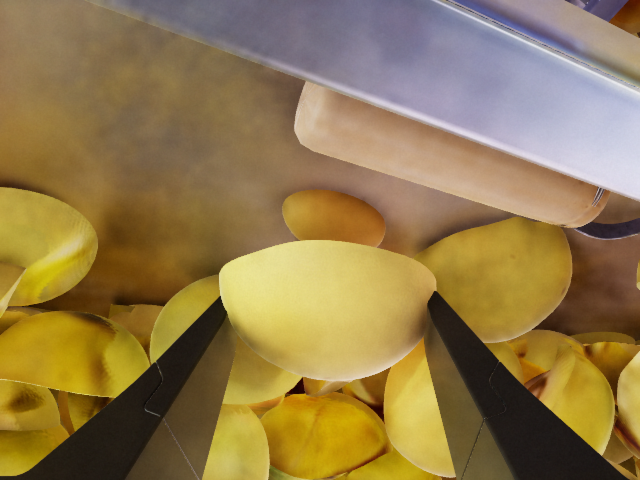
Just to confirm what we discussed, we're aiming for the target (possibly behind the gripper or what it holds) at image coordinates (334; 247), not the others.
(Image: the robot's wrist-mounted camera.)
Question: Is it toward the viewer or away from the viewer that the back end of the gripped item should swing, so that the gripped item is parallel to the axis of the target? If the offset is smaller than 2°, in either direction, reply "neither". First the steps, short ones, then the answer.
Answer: Leading end at (329, 285)
20 mm back along its center line: (331, 347)
If it were straight, that would be at (330, 343)
The difference has a component of 4.3 px away from the viewer
At about 1.39 px/mm, that's 4.3 / 1.39 = 3.1 mm
Its back end leans asin(3.1 / 20) = 9° that way, so its leading end points toward the viewer
So: Toward

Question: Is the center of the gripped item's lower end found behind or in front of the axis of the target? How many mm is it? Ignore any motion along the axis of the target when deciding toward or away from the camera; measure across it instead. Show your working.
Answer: Leading end at (329, 285), target at (334, 247)
Gap along the axis ≈ 20.2 mm
Pushed straight on, it lands at (329, 234)
Its miss has a component of 13.6 px toward the viewer
Scale that way ≈ 1.67 px/mm
Offset = 13.6 / 1.67 = 8.1 mm
So: In front, 8.1 mm

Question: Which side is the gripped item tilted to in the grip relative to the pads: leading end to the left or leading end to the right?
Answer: Left

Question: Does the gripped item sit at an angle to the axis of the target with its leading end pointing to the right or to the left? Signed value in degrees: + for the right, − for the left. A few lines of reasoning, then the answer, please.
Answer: Leading end at (329, 285)
20 mm back along its center line: (331, 347)
If it were straight, that would be at (330, 343)
The difference has a component of 1.0 px to the right
At about 3.36 px/mm, that's 1.0 / 3.36 = 0.3 mm
Its back end leans asin(0.3 / 20) = 1° that way, so its leading end points to the left
So: -1

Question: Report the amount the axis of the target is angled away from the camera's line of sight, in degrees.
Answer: 55°

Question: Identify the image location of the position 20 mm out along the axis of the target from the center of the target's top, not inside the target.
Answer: (335, 297)

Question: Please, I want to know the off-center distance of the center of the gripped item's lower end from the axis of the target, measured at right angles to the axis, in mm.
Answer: 8.3 mm
